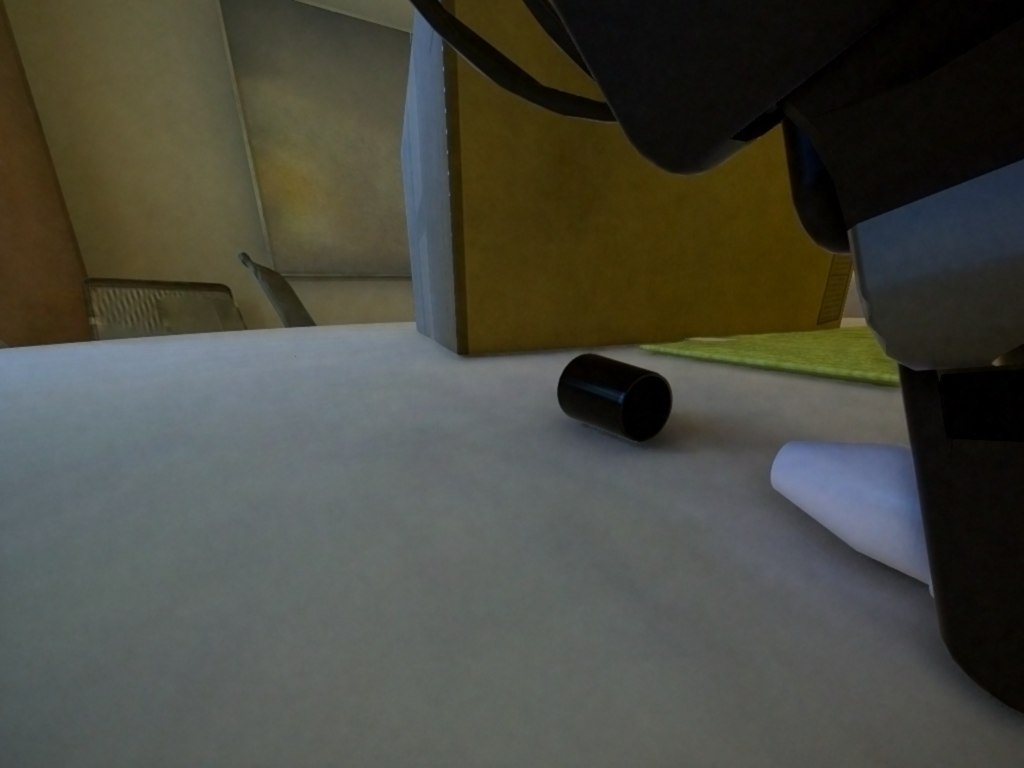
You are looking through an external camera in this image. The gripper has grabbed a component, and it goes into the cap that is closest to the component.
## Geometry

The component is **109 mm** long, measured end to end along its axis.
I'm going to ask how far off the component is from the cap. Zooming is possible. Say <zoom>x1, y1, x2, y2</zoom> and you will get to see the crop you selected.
<zoom>540, 250, 910, 620</zoom>
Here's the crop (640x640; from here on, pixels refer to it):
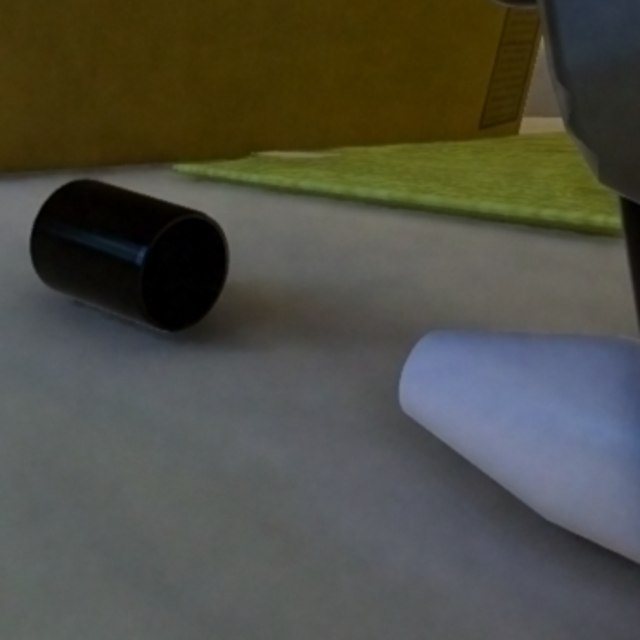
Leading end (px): (426, 373)
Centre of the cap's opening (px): (185, 273)
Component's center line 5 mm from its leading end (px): (499, 398)
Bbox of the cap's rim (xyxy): [141, 218, 225, 326]
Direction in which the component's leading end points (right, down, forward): [-0.41, -0.18, 0.89]
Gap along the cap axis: 0.0267 m
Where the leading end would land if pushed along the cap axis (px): (188, 286)
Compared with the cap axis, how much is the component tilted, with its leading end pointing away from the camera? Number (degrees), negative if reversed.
0
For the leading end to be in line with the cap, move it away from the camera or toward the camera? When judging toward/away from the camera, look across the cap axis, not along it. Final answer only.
Toward
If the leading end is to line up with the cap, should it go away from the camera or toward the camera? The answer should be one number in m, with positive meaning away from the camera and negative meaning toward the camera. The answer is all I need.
-0.0014
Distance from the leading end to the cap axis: 0.0020 m
